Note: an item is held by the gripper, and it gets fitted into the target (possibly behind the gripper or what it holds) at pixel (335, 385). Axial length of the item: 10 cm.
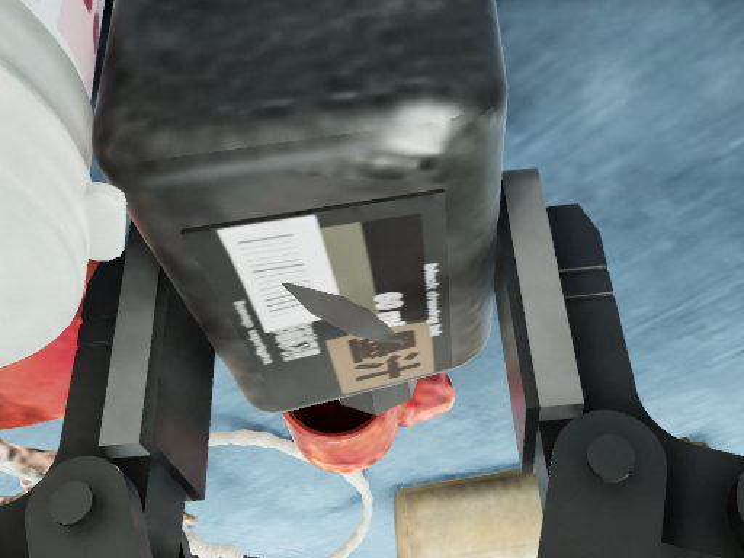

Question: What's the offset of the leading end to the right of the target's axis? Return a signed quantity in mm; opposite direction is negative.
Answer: 8.8
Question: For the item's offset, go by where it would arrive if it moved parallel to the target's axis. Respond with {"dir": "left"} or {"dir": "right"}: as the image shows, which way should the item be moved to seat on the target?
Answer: {"dir": "left"}
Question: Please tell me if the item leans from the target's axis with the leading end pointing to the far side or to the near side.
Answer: Far side
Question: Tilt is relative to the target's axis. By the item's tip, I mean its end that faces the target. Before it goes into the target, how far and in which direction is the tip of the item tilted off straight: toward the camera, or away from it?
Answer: 3° away from the camera
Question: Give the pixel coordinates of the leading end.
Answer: [374, 369]
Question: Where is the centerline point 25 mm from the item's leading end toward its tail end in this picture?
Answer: [361, 319]
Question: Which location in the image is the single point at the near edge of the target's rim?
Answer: [345, 432]
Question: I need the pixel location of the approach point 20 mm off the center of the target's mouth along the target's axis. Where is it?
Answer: [323, 344]
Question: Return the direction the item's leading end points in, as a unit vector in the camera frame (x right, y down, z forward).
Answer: [0.10, 0.46, 0.88]
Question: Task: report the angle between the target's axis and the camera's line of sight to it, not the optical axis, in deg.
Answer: 24
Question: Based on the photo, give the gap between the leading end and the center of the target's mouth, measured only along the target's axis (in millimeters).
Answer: 5.0
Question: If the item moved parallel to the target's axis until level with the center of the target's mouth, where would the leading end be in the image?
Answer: [376, 379]
